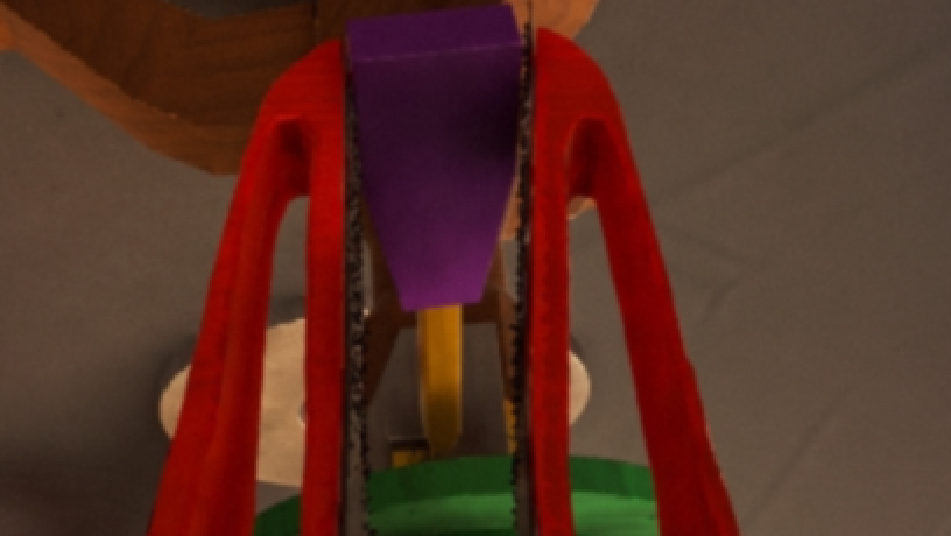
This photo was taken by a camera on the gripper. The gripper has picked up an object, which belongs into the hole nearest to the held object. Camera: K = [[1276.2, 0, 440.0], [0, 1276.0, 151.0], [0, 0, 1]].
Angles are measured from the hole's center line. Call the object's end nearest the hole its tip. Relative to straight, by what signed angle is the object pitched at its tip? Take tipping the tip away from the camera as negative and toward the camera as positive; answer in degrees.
+8°
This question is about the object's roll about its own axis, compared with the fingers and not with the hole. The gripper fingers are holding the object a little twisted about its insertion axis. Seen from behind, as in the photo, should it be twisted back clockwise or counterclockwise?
Clockwise
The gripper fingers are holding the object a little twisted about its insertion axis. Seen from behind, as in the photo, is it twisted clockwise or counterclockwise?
Counterclockwise
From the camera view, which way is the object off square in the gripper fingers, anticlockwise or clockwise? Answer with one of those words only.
anticlockwise
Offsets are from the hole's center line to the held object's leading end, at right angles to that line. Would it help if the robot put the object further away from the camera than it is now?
No
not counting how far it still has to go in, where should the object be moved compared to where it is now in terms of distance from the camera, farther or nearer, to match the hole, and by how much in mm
nearer, 2.0 mm
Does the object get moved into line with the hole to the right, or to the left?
left
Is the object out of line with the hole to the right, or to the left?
right
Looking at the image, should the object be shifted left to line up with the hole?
Yes
